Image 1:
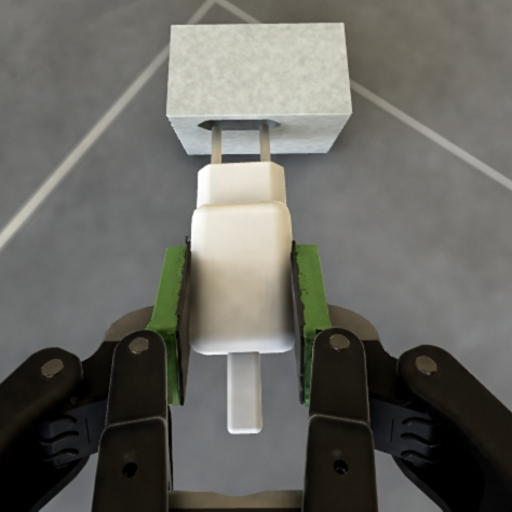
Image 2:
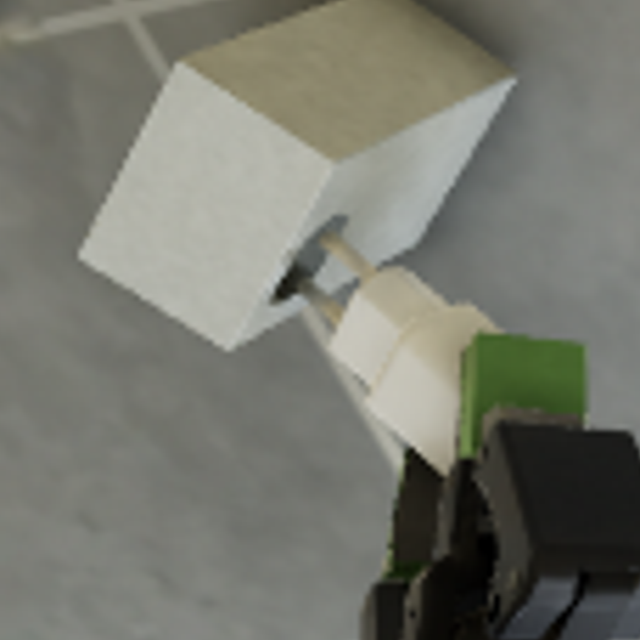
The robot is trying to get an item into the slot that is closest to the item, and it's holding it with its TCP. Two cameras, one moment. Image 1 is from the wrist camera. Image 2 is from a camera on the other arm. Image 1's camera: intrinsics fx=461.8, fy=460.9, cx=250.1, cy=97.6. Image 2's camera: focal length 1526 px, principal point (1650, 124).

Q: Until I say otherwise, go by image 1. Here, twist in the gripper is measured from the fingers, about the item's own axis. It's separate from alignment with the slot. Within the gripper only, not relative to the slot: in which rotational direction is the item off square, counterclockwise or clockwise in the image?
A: Counterclockwise
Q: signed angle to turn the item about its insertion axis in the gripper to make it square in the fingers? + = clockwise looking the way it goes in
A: +3°
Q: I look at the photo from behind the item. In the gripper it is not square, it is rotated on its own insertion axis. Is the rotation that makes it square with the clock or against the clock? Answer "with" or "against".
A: with
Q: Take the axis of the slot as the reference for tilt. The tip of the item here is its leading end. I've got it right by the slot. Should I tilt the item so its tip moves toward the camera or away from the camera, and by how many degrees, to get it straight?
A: Tip toward the camera, 12°
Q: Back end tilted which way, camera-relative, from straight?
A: Toward the camera.
